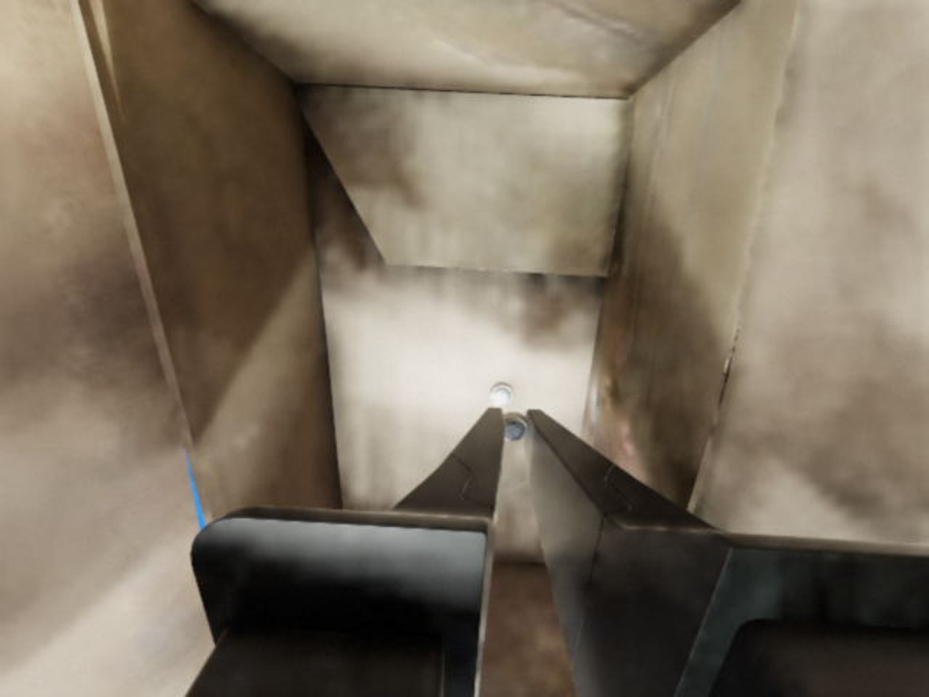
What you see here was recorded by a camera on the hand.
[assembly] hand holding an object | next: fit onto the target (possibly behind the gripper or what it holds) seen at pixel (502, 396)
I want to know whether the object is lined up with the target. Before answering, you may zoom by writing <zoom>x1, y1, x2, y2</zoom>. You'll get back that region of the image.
<zoom>450, 350, 600, 500</zoom>
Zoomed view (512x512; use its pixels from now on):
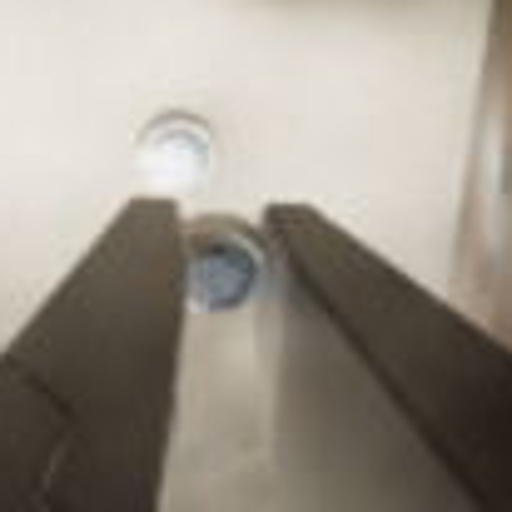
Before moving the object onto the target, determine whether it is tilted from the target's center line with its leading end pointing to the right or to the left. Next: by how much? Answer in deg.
Unclear from this view: somewhere between 2° left and 30° right. I'd look again from closer, or from another side.
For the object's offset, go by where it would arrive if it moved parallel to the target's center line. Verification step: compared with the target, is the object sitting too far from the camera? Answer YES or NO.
NO
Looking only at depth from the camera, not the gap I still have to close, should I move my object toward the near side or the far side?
Toward the far side.
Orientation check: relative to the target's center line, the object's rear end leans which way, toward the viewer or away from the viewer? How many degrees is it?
Can't tell exactly from this view: somewhere between 8° toward and 24° away. I'd look again from closer, or from another side.
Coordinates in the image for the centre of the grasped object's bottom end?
[214, 251]
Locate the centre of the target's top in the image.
[178, 158]
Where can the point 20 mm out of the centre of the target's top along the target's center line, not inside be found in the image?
[196, 253]
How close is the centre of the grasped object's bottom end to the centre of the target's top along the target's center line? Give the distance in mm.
28.4 mm
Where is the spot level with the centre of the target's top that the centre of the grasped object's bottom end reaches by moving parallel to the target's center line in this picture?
[185, 114]
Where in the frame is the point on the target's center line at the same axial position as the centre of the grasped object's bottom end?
[205, 303]
